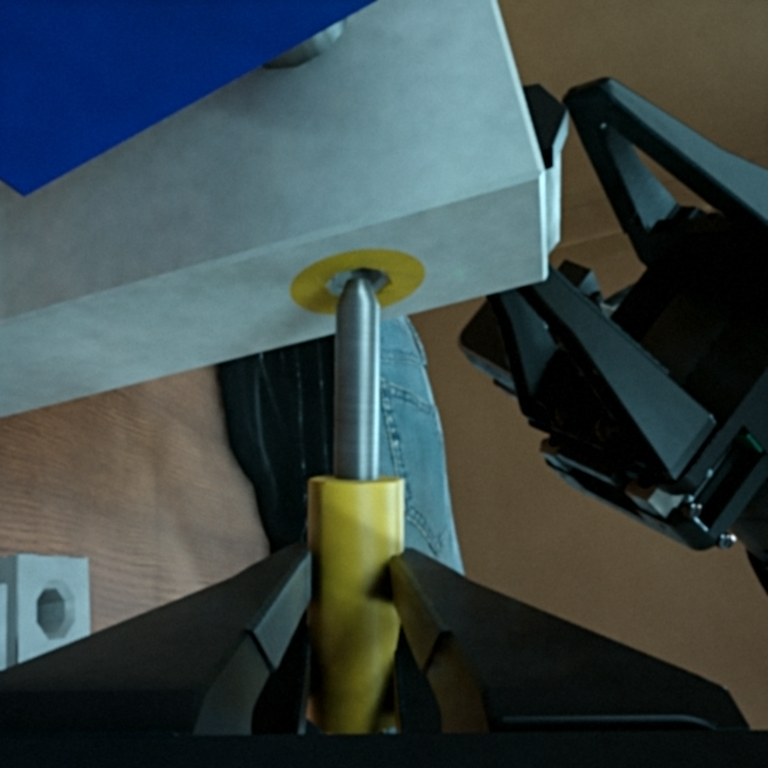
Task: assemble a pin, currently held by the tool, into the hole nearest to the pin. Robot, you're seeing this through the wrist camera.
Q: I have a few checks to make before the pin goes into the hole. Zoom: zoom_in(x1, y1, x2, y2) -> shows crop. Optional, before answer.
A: zoom_in(240, 190, 480, 430)
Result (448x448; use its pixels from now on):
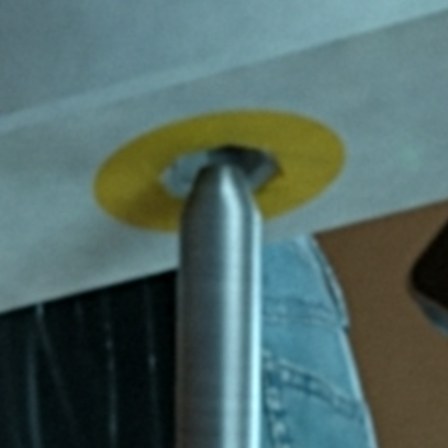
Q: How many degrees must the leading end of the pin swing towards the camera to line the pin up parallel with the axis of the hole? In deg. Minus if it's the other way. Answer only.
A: -15
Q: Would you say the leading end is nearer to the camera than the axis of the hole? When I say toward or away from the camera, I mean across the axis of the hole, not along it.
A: Yes
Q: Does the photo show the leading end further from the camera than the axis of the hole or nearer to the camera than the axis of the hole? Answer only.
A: Nearer
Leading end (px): [219, 167]
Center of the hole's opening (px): [220, 175]
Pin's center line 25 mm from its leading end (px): [218, 422]
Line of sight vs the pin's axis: 79°
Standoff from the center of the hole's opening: 1.3 mm
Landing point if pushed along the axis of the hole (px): [217, 154]
